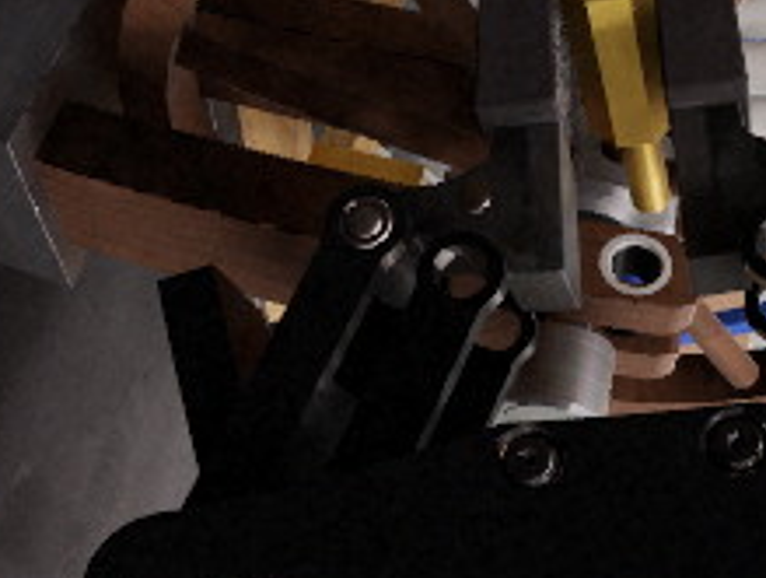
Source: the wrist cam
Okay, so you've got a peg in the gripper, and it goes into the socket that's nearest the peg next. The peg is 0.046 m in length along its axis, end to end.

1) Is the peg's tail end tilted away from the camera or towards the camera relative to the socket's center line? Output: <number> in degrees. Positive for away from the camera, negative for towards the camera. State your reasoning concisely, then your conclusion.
Leading end at [650, 199]
30 mm back along its center line: [623, 58]
If it were straight, that would be at [681, 48]
The difference has a component of 16.4 px towards the camera
At about 7.03 px/mm, that's 16.4 / 7.03 = 2.3 mm
Its tail end leans asin(2.3 / 30) = 4° that way, so its leading end points away from the camera
=> -4
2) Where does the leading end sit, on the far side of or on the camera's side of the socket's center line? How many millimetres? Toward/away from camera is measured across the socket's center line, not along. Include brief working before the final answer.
Leading end at [650, 199], socket at [635, 264]
Gap along the axis ≈ 3.8 mm
Pushed straight in, it lands at [647, 215]
Its miss has a component of 50.1 px away from the camera
Scale that way ≈ 6.59 px/mm
Offset = 50.1 / 6.59 = 7.6 mm
=> Far side, 7.6 mm
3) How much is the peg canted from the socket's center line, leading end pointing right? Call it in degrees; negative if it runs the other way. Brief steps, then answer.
Leading end at [650, 199]
30 mm back along its center line: [623, 58]
If it were straight, that would be at [681, 48]
The difference has a component of 54.0 px left
At about 9.34 px/mm, that's 54.0 / 9.34 = 5.8 mm
Its tail end leans asin(5.8 / 30) = 11° that way, so its leading end points right
=> 11
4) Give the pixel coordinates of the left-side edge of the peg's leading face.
[631, 198]
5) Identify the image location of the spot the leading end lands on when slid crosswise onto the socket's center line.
[638, 249]
